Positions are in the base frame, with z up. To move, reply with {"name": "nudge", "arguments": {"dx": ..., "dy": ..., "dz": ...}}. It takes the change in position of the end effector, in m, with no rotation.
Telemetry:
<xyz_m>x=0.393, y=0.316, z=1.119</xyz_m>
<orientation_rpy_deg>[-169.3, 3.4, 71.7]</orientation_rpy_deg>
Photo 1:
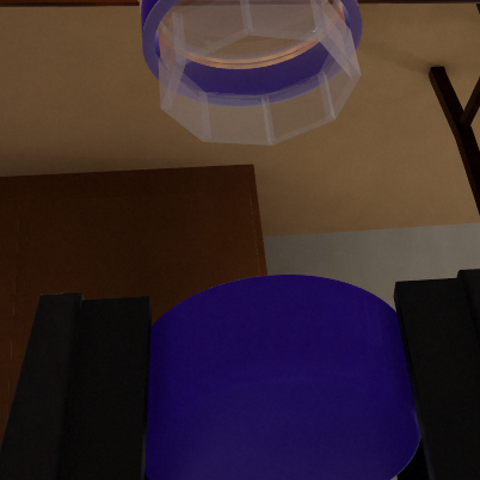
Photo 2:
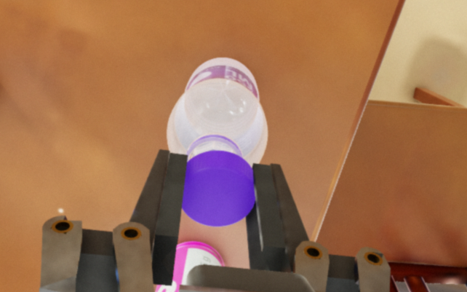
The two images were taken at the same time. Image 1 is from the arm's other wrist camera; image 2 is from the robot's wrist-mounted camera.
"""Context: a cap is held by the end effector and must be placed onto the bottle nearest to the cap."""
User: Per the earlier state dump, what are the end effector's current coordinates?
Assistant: x=0.393, y=0.316, z=1.119
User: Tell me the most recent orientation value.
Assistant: [-169.3, 3.4, 71.7]
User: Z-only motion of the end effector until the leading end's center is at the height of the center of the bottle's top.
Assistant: {"name": "nudge", "arguments": {"dx": 0.000, "dy": 0.000, "dz": -0.034}}
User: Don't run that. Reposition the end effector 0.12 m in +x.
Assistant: {"name": "nudge", "arguments": {"dx": 0.120, "dy": 0.000, "dz": 0.000}}
